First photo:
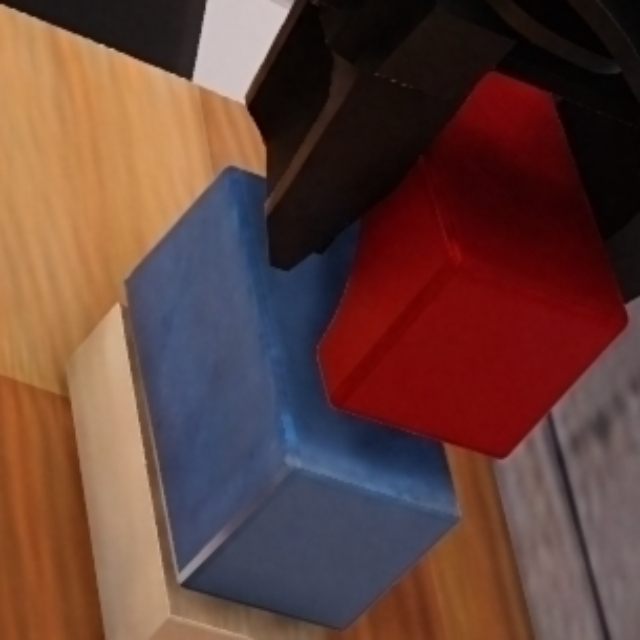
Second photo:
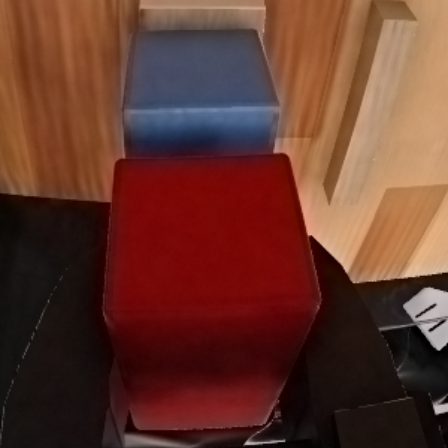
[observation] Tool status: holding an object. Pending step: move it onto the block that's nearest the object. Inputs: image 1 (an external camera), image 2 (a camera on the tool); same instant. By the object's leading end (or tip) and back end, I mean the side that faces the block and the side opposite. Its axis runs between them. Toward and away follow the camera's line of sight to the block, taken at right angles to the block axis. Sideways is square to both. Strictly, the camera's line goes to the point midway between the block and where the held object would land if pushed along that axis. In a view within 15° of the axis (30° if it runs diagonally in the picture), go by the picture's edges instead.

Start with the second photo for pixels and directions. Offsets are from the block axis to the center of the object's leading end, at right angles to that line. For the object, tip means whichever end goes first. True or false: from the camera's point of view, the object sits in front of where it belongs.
False
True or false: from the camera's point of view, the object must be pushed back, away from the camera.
False
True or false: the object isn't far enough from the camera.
False
